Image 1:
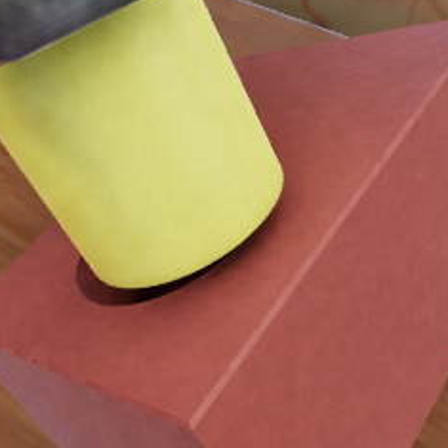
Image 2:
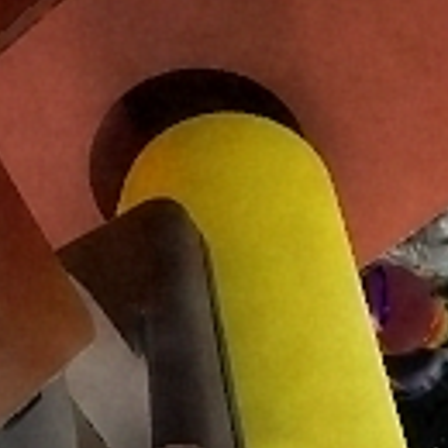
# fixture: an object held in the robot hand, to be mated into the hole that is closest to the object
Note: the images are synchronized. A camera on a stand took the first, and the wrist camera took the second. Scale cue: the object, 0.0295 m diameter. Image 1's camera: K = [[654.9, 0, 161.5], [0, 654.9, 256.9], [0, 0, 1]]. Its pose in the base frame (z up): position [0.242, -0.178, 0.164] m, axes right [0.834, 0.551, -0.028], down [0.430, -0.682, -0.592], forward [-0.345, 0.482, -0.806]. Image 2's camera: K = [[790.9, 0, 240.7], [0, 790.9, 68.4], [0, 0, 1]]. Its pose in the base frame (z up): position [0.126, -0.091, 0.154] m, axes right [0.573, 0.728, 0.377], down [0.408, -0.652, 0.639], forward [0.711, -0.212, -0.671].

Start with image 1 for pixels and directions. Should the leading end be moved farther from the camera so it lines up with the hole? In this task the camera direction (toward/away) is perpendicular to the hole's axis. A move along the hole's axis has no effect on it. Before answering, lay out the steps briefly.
Image 1: leading end at [184, 215], hole at [165, 230]
Image 2: leading end at [228, 211], hole at [200, 173]
Let g be the gap along the axis, d the offset away from image 1's camera, and s the offset to the right in image 1
s ≈ 3.4 mm
In image 1 it looks 0.3 mm out along the axis: 0.88 g + 0.47 d - 0.01 s = 0.3
In image 2 it looks 5.0 mm out along the axis: 0.45 g - 0.88 d - 0.17 s = 5.0
Solving: g = 3.0 mm, d = -4.8 mm
Answer: Yes

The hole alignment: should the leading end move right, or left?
Left

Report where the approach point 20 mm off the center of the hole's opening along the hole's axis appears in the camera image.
[96, 117]

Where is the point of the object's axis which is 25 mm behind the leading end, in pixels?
[91, 57]

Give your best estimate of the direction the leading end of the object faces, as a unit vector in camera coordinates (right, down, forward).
[0.47, 0.74, 0.49]

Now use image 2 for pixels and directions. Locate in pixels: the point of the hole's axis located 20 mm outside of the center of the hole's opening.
[194, 251]

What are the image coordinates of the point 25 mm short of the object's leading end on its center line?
[228, 322]

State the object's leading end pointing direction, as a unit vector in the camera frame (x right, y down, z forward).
[-0.02, -0.31, 0.95]

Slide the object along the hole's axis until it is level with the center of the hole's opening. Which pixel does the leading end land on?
[228, 200]

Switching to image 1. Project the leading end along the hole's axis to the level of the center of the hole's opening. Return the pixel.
[193, 231]

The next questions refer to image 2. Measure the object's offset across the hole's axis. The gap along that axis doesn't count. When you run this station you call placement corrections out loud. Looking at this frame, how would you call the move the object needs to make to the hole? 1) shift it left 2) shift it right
1

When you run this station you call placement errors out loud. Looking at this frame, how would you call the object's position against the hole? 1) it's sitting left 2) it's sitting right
2

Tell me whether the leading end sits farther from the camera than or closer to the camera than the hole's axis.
Farther

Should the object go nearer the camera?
Yes
